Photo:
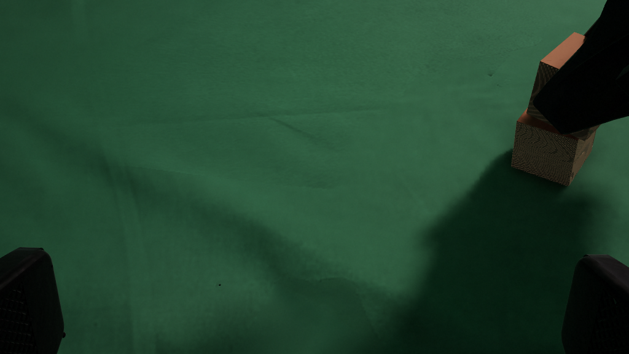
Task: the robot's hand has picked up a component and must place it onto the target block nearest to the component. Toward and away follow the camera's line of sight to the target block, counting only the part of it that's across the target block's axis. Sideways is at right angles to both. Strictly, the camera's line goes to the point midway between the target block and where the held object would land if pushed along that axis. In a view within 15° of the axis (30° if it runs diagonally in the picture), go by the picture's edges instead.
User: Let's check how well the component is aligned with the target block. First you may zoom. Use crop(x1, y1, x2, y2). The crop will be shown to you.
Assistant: crop(449, 50, 629, 230)
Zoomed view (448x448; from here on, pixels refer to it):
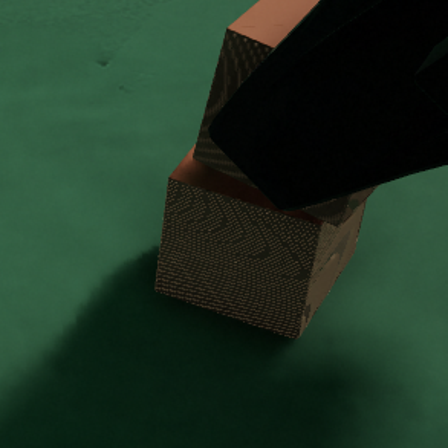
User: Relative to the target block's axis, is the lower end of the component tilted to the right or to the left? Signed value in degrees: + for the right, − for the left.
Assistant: -6
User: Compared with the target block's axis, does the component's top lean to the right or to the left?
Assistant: right
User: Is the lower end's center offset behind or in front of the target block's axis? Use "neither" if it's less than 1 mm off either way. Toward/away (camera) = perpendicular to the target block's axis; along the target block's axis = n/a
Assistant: in front
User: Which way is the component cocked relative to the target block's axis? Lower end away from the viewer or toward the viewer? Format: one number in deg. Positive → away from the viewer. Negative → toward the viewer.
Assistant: 1
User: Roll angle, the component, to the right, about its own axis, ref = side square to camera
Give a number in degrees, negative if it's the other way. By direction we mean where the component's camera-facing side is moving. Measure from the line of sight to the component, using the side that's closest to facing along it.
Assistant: -17
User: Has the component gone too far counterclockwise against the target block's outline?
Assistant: No
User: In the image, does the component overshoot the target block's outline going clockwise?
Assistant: Yes.
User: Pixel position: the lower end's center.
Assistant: (304,152)
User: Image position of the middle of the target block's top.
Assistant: (274,157)
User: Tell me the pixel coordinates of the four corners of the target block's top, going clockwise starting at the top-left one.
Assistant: (232,94), (382,136), (321,226), (166,177)
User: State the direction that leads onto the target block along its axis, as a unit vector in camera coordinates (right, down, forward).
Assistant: [0.12, 0.73, 0.67]
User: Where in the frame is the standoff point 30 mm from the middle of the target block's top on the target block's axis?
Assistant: (298,23)
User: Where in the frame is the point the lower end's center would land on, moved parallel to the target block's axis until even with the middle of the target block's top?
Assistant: (300,172)
